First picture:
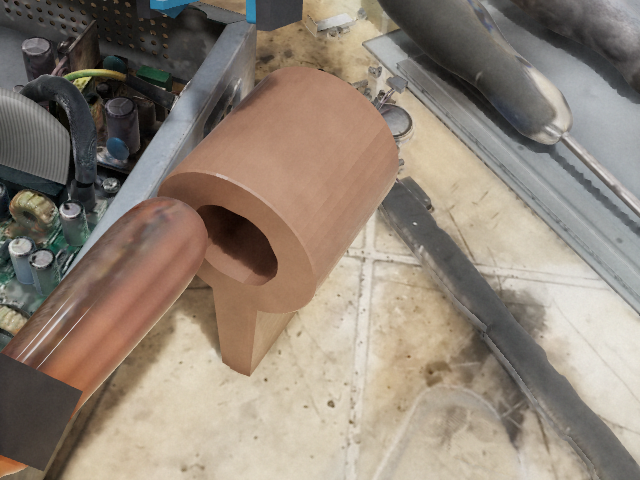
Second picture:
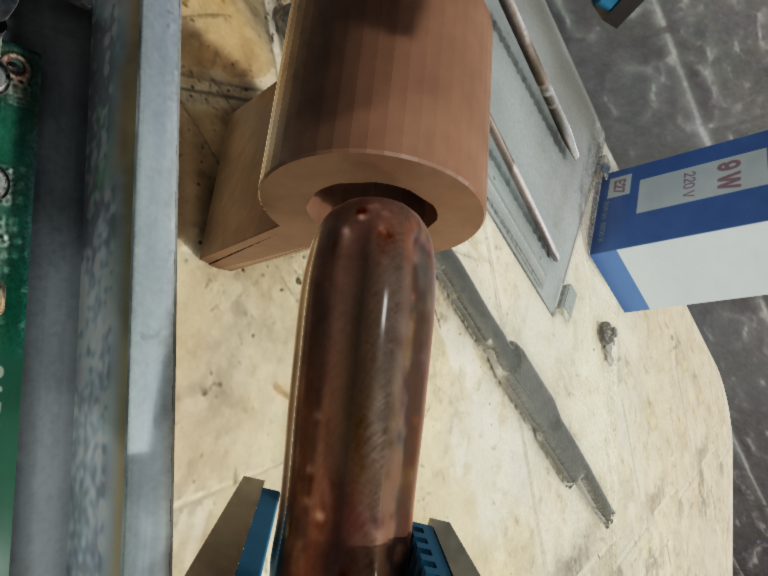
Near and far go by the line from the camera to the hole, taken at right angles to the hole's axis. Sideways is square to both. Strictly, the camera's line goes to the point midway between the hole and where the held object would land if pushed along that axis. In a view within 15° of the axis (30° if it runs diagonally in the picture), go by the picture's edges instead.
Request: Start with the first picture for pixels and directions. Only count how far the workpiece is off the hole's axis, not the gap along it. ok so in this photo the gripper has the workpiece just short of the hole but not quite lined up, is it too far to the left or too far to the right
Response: too far to the left
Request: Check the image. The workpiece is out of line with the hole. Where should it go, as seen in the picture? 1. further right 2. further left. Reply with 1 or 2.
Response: 1
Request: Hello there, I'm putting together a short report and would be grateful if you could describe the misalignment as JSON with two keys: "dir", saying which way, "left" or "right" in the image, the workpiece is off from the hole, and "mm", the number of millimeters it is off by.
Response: {"dir": "left", "mm": 14.2}
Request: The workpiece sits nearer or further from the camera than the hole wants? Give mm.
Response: Nearer, 6.1 mm.
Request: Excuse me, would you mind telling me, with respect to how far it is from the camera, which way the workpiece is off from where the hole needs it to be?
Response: Too near the camera
